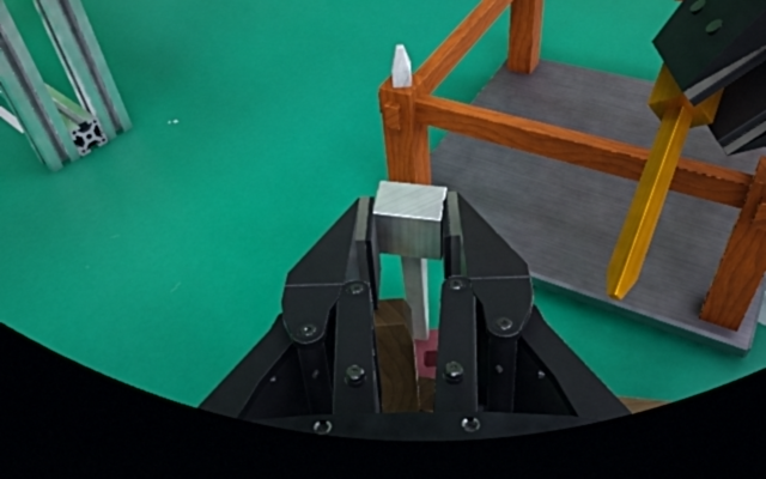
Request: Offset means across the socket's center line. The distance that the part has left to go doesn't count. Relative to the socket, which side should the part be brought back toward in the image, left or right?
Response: Right
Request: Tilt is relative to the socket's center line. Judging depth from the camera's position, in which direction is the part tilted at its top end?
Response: Toward the camera's position
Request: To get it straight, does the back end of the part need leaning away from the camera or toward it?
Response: Away from the camera
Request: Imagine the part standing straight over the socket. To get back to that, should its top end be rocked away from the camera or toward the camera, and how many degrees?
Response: Away from the camera, 10 degrees.
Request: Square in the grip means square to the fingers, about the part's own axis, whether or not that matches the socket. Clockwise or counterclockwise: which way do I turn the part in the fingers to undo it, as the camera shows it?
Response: counterclockwise
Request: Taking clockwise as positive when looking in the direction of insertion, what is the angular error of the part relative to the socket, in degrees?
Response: 12°
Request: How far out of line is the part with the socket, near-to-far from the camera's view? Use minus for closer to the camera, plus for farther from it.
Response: +5.0 mm
